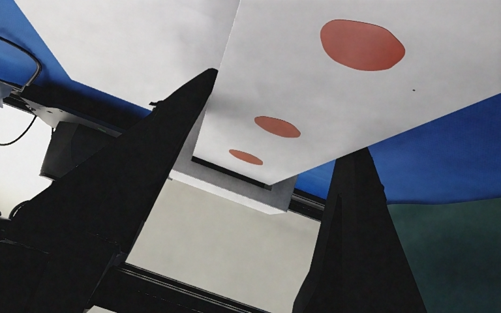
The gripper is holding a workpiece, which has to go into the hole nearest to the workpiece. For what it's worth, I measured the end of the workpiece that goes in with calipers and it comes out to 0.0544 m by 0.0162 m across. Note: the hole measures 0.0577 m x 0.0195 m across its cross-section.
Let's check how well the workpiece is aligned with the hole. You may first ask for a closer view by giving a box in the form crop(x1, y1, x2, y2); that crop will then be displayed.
crop(140, 0, 380, 240)
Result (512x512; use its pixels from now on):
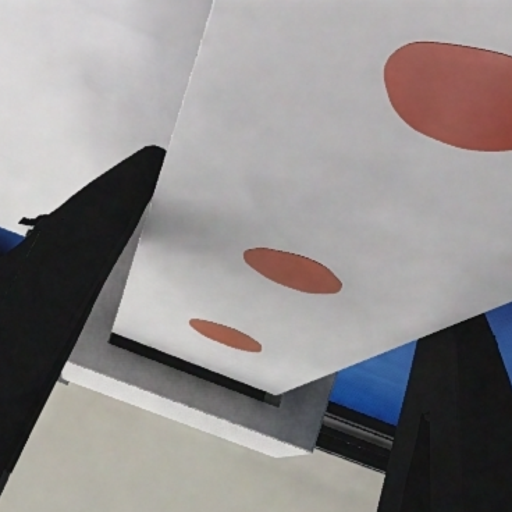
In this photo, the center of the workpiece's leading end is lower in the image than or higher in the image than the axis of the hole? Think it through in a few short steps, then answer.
Leading end at (203, 340), hole at (204, 347)
Gap along the axis ≈ 5.3 mm
Pushed straight in, it lands at (200, 343)
Its miss has a component of 4.0 px toward the top of the picture
Scale that way ≈ 3.11 px/mm
Offset = 4.0 / 3.11 = 1.3 mm
Answer: higher
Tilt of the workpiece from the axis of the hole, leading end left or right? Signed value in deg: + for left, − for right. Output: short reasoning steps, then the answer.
Leading end at (203, 340)
50 mm back along its center line: (238, 305)
If it were straight, that would be at (237, 304)
The difference has a component of 0.7 px right
At about 3.96 px/mm, that's 0.7 / 3.96 = 0.2 mm
Its tail end leans asin(0.2 / 50) = 0° that way
Answer: 0
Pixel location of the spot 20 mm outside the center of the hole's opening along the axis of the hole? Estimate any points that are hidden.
(216, 335)
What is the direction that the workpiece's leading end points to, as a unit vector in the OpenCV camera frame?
[-0.21, 0.18, 0.96]
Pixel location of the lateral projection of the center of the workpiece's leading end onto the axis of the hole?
(207, 344)
